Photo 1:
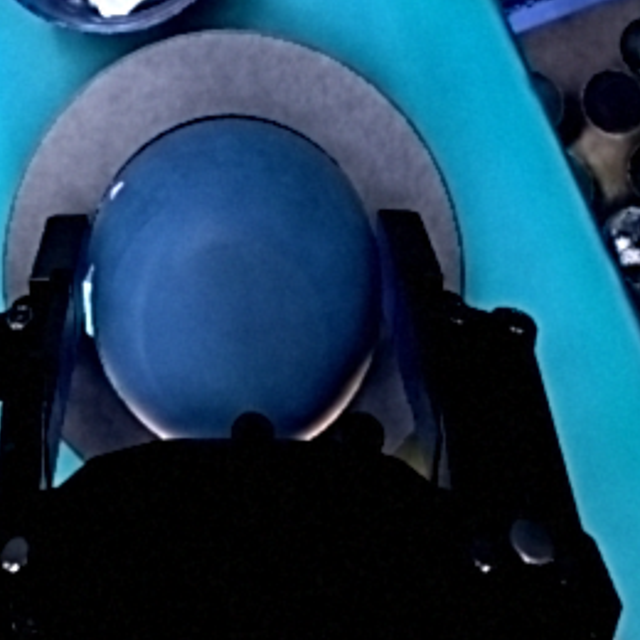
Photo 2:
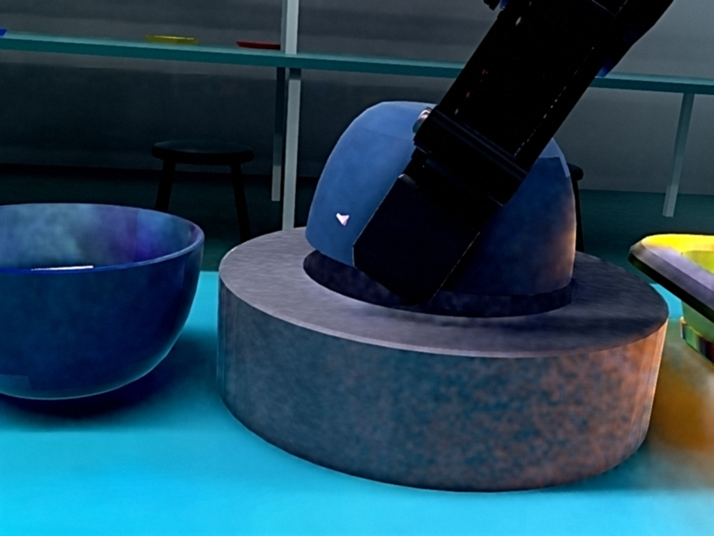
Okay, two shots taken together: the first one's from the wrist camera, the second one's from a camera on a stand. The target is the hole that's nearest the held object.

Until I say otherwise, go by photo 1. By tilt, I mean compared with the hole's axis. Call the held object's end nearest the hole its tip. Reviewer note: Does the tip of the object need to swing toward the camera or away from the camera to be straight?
The tip needs to swing 4° away from the camera.

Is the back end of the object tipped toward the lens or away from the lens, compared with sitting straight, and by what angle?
Away from the lens, 4°

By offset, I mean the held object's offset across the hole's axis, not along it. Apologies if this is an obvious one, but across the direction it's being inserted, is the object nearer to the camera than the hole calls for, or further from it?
nearer

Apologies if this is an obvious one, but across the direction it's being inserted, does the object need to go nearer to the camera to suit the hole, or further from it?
further
